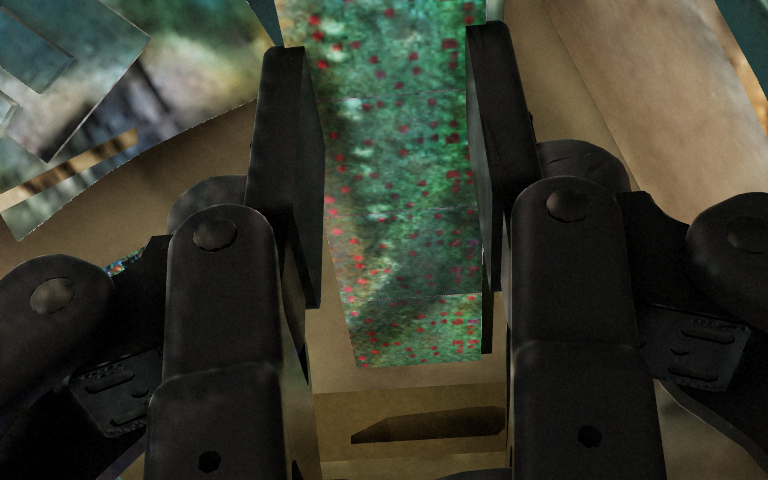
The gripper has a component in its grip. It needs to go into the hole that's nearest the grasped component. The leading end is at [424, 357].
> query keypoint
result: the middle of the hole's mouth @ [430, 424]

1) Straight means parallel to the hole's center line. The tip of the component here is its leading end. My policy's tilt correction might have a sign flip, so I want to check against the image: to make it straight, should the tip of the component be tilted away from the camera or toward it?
The tip should be tilted toward the camera.
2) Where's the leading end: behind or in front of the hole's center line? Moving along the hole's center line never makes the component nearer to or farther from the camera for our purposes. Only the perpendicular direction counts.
behind
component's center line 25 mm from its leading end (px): [418, 299]
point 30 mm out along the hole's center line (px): [423, 344]
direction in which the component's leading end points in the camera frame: [0.09, 0.64, 0.76]
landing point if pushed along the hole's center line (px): [424, 365]
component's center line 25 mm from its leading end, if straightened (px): [418, 289]
